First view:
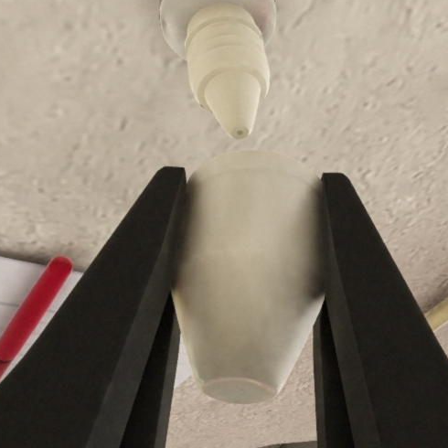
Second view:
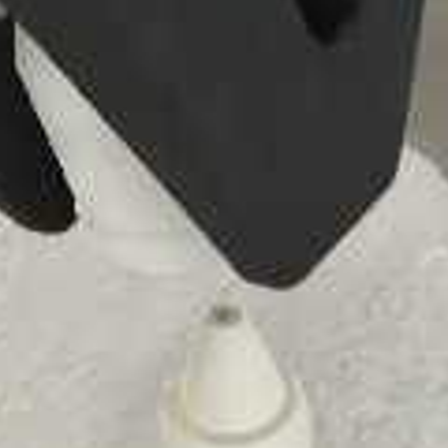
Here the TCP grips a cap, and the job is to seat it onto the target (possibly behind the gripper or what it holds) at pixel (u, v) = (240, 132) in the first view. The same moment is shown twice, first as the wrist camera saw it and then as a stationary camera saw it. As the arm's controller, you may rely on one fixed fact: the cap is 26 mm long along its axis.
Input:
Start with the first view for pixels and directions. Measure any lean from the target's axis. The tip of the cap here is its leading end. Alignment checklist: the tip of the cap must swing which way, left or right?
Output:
left
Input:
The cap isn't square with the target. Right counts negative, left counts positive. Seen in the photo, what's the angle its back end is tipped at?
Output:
14.5°
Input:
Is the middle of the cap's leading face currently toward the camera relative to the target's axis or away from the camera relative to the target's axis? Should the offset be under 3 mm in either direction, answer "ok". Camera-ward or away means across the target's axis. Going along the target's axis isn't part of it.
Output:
ok
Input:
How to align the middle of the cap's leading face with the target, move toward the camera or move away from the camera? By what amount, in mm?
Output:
0.2 mm toward
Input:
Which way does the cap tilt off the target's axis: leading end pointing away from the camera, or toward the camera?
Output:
Away
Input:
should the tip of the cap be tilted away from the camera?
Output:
no
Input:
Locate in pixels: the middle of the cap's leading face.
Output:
[256, 196]
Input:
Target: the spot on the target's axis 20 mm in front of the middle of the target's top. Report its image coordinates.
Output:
[265, 241]
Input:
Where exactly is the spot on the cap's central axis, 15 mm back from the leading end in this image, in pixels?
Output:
[247, 296]
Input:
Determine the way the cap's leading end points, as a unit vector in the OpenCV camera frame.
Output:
[0.03, -0.67, 0.74]
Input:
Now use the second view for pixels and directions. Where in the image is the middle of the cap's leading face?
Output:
[215, 194]
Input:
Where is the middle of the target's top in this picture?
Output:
[224, 316]
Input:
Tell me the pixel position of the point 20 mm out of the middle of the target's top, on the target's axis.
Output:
[204, 104]
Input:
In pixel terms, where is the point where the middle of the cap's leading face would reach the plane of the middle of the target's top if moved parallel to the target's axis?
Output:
[226, 318]
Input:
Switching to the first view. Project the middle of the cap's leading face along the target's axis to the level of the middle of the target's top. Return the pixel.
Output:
[242, 132]
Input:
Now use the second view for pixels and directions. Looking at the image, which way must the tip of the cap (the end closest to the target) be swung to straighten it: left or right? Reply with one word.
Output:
left
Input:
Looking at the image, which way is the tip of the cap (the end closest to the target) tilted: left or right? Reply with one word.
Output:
right
